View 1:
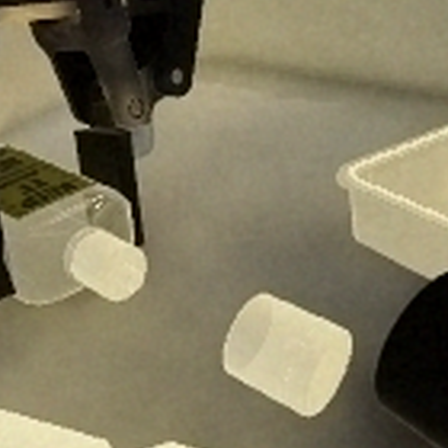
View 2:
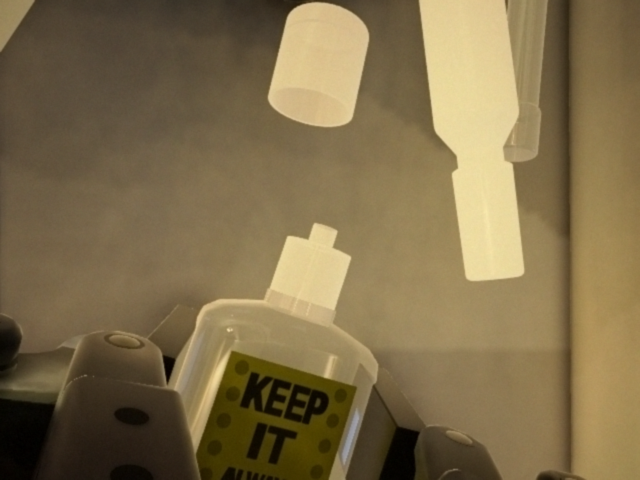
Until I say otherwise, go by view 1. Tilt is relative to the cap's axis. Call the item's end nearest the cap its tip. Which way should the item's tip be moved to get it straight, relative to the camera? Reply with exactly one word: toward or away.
away
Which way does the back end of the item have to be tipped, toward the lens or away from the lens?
Toward the lens
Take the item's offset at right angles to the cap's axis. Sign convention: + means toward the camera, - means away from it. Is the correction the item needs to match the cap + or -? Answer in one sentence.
The correction is -.
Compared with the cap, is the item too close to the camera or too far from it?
Too close
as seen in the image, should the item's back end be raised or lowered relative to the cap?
it should be lowered.
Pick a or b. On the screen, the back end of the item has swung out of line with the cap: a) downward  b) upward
b
